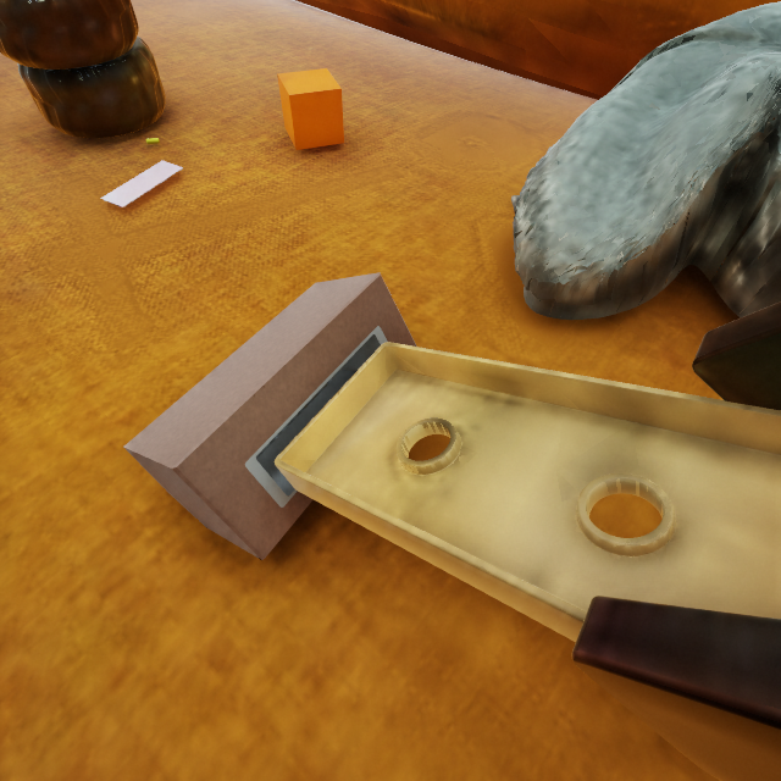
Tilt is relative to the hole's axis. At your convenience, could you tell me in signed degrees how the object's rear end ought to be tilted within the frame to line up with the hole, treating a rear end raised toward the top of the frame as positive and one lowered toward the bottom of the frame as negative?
+7°
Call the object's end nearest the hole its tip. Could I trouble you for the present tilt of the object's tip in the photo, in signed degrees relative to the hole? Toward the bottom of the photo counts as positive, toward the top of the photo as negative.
-7°
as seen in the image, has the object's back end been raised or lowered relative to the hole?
it's been lowered.
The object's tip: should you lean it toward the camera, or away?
away
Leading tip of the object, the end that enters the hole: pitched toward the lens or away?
Toward the lens
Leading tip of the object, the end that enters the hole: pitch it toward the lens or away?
Away
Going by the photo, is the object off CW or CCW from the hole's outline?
It's off 2° CCW.
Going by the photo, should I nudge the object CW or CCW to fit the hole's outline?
Nudge it 2° CW.
